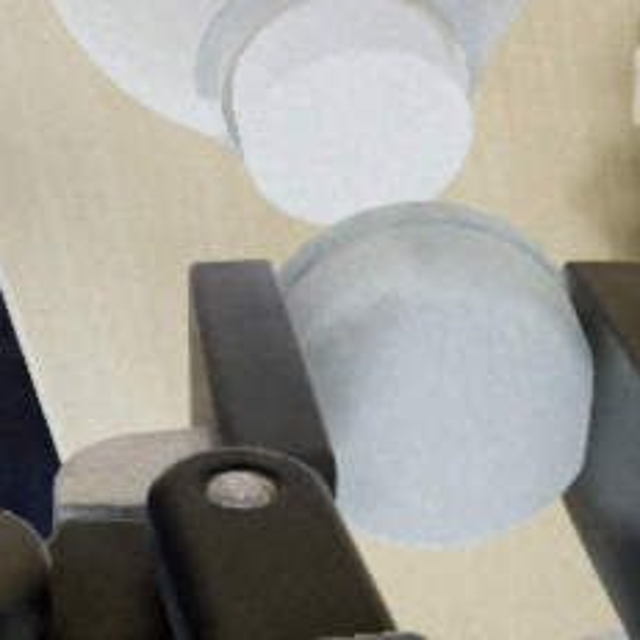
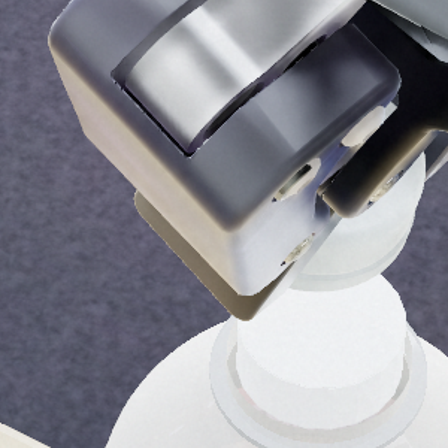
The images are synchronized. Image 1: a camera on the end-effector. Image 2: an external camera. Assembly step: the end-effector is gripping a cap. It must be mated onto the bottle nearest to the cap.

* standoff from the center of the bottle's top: 22.6 mm
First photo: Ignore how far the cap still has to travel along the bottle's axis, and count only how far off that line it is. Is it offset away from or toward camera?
Away
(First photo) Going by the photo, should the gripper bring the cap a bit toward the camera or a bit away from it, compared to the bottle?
A bit toward the camera, 3.8 mm.
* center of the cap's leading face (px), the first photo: [414, 340]
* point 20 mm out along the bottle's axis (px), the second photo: [328, 223]
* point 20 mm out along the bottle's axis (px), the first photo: [401, 287]
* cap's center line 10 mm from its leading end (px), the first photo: [435, 410]
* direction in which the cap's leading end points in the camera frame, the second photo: [-0.19, 0.59, 0.79]
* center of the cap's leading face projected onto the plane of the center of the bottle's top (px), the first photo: [364, 171]
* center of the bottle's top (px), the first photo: [358, 141]
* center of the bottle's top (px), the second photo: [321, 319]
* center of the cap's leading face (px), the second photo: [302, 198]
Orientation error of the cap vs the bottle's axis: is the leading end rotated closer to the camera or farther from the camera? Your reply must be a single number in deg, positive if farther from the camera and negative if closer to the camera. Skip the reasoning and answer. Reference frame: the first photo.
12
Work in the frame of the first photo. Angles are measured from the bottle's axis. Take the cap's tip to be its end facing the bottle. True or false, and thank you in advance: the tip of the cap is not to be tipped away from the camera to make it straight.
True
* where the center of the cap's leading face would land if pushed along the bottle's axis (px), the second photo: [296, 307]
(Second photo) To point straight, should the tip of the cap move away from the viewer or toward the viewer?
toward
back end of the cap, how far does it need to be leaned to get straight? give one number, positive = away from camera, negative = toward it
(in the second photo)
+5°
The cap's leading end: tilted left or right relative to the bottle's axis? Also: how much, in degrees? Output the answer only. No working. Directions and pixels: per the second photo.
left, 11°
